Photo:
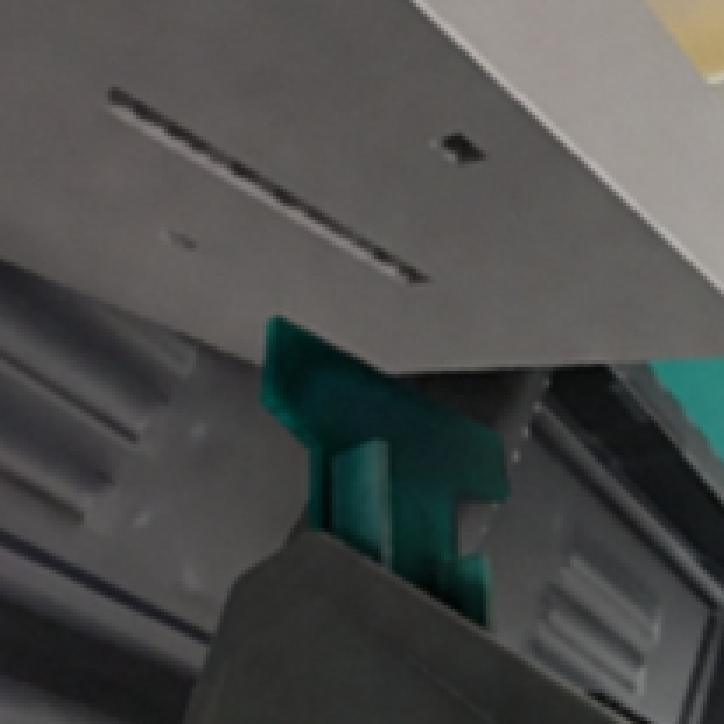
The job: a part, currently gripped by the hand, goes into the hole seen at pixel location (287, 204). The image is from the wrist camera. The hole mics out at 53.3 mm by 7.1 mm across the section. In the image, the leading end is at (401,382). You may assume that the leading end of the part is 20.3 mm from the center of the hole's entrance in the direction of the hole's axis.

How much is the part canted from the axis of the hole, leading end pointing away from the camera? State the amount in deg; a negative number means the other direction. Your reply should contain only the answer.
18
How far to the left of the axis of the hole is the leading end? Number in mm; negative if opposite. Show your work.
Leading end at (401,382), hole at (287,204)
Gap along the axis ≈ 20.3 mm
Pushed straight in, it lands at (434,259)
Its miss has a component of 156.7 px to the right
Scale that way ≈ 6.87 px/mm
Offset = 156.7 / 6.87 = 22.8 mm
Answer: -22.8
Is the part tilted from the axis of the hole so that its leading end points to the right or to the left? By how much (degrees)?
Left, 13 degrees
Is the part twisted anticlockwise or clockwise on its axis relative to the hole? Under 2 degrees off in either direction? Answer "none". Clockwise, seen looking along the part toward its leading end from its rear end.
Clockwise
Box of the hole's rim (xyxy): [92, 86, 433, 285]
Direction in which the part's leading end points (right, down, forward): [-0.10, -0.86, 0.49]
